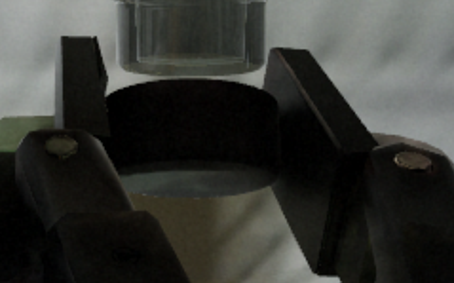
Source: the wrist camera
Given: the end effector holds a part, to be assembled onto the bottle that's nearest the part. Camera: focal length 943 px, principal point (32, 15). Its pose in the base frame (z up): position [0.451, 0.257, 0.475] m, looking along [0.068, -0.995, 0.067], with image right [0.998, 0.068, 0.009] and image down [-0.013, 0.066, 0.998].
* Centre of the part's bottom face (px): (187, 106)
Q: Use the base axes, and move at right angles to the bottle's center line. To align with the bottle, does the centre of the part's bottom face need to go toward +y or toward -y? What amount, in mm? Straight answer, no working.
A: +y, 3 mm
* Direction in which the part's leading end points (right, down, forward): [0.04, -0.92, 0.39]
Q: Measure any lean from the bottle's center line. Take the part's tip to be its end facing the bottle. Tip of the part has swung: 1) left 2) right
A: 1
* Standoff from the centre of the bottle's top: 7 mm
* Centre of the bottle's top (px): (189, 68)
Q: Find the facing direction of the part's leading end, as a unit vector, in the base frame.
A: [0.08, -0.45, -0.89]
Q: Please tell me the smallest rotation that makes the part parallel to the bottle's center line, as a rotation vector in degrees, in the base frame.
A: [27, 5, 0]
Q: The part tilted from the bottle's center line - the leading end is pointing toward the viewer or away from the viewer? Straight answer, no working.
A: Away
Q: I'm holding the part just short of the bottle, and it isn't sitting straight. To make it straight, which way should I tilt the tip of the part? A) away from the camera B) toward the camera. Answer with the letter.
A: B
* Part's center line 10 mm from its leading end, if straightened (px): (187, 164)
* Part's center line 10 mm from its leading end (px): (188, 164)
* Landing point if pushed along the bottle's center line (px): (187, 66)
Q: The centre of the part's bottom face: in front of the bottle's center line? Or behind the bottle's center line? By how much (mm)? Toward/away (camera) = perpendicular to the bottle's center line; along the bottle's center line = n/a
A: Hard to tell from this view: probably between 3 mm in front and 8 mm behind. I'd look again from closer, or from another side.
